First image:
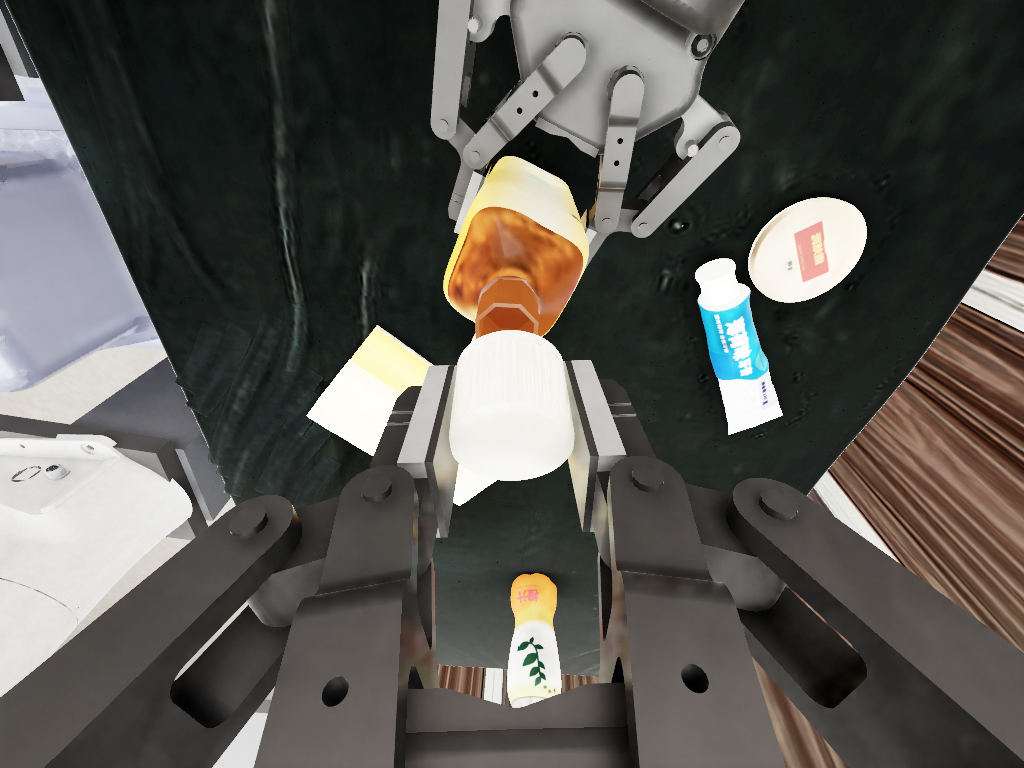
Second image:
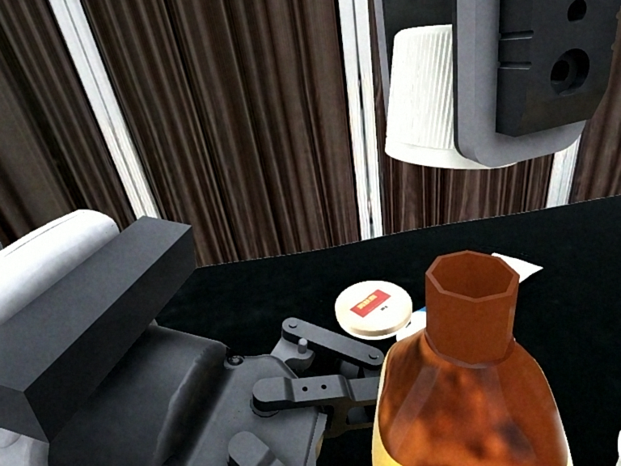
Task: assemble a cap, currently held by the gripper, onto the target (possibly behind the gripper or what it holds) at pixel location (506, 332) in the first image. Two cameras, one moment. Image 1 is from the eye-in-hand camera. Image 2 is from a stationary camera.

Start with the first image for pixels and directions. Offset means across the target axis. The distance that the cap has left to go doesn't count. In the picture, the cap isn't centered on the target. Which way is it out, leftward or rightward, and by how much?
Rightward, 2 mm
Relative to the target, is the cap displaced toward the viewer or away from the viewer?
Toward the viewer
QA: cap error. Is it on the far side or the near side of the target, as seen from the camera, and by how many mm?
Near side, 6 mm
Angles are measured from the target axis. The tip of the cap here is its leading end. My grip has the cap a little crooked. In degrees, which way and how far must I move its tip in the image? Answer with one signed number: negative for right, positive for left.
-4°
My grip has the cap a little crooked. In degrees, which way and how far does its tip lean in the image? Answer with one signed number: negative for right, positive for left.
4°
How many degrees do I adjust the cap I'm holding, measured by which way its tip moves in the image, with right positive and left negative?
4°
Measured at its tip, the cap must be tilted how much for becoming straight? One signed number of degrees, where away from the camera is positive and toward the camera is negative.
+9°
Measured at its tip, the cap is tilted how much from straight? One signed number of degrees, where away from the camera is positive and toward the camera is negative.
-9°
